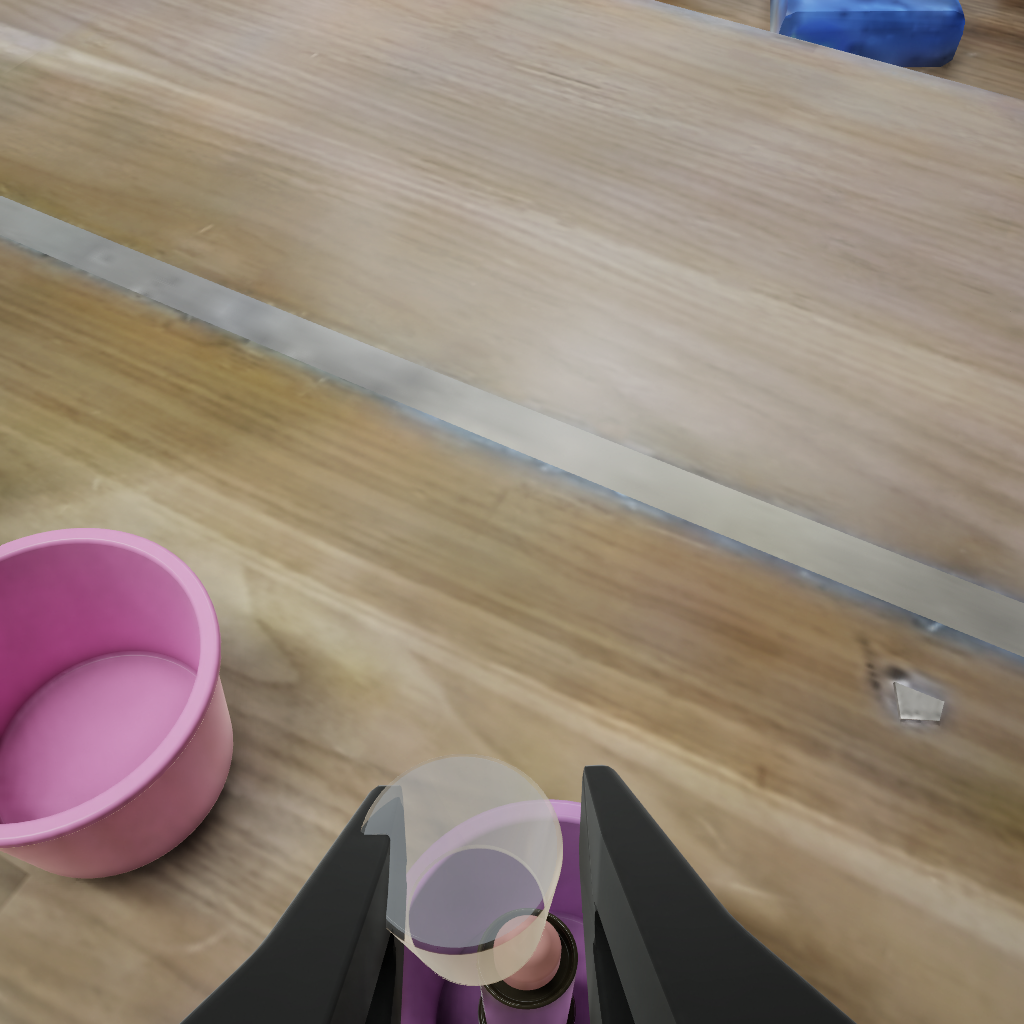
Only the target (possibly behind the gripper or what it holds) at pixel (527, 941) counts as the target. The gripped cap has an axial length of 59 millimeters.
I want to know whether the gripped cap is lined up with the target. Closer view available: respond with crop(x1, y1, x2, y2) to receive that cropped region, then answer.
crop(370, 814, 580, 1024)
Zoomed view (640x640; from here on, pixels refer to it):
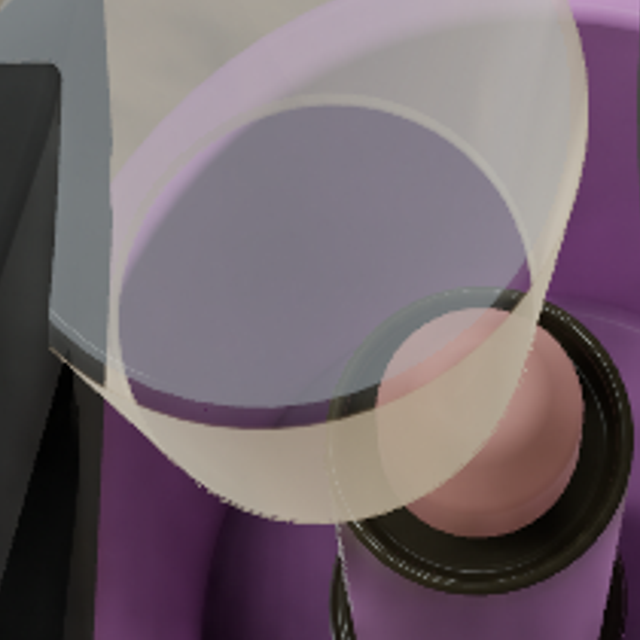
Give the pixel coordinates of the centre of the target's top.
(479, 387)
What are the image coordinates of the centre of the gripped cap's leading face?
(326, 307)
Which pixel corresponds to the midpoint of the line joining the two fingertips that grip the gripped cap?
(372, 15)
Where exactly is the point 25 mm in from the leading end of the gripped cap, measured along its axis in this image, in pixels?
(317, 239)
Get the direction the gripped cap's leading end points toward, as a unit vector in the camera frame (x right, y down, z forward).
[-0.02, 0.47, 0.88]
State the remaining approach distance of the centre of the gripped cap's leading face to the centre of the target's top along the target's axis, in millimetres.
Can't tell exactly from nearly end-on: about 1 to 19 mm. A side view would help.
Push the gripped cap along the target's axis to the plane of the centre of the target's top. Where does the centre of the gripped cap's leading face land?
(328, 337)
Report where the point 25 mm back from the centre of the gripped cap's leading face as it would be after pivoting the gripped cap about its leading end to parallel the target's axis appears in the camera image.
(311, 145)
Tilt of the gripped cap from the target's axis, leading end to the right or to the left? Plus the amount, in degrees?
left, 0.7°
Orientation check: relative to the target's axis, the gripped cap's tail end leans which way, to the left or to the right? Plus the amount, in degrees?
right, 0.7°
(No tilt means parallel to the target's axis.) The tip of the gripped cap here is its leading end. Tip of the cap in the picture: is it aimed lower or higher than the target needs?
higher
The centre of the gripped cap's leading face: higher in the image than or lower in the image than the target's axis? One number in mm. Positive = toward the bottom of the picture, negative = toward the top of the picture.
-2
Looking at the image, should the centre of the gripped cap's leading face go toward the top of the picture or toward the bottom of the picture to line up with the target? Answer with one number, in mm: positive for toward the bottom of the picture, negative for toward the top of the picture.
2
